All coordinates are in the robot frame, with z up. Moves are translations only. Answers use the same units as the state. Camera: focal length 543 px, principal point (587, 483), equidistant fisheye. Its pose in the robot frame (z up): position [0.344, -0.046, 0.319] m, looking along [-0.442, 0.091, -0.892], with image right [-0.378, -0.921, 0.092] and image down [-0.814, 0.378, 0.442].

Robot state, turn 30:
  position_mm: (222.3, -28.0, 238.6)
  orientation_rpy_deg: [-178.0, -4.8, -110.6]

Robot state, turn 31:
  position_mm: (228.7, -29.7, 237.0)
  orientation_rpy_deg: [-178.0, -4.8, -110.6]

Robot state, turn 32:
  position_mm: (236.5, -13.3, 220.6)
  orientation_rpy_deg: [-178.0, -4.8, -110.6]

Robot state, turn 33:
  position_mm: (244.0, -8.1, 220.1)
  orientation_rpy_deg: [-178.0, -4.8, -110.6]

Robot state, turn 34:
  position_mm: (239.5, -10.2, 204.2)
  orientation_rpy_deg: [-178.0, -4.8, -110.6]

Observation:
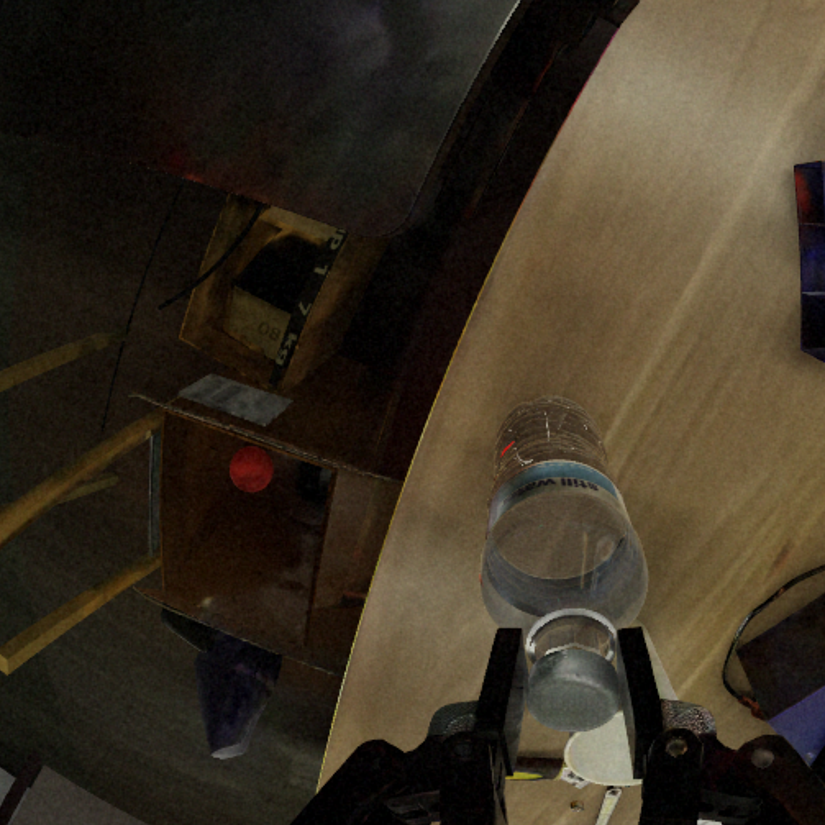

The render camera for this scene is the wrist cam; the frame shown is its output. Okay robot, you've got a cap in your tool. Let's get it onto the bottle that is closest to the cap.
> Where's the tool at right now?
(239.5, -10.2, 204.2)
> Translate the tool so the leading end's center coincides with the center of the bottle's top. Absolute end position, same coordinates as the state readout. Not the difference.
(236.3, -9.2, 196.2)
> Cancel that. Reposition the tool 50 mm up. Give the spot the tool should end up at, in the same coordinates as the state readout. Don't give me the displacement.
(239.5, -10.2, 254.2)
